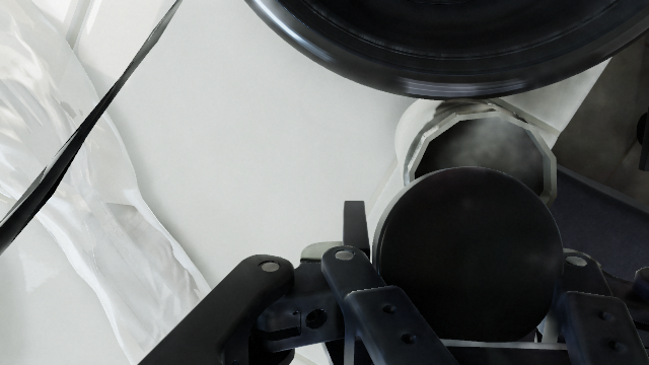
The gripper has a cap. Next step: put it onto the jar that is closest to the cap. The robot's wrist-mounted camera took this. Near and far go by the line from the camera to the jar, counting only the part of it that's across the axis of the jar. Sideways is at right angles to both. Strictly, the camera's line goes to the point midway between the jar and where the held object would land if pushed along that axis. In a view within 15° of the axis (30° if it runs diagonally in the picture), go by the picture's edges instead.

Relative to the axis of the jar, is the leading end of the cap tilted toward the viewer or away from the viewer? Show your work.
Leading end at [458, 254]
10 mm back along its center line: [469, 261]
If it were straight, that would be at [464, 270]
The difference has a component of 5.3 px toward the viewer
At about 4.01 px/mm, that's 5.3 / 4.01 = 1.3 mm
Its rear end leans asin(1.3 / 10) = 7° that way, so its leading end points away from the viewer
Answer: Away
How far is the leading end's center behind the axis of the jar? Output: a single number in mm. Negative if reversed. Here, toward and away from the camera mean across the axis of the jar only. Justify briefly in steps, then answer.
Leading end at [458, 254], jar at [482, 183]
Gap along the axis ≈ 9.1 mm
Pushed straight on, it lands at [453, 242]
Its miss has a component of 38.1 px away from the viewer
Scale that way ≈ 3.56 px/mm
Offset = 38.1 / 3.56 = 10.7 mm
Answer: +10.7
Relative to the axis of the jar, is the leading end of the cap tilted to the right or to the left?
Left
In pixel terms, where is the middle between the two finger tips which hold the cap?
[425, 227]
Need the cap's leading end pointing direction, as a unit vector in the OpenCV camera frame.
[-0.01, 0.00, 1.00]
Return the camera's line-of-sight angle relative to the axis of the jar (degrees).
17
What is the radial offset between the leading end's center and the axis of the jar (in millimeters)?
18.0
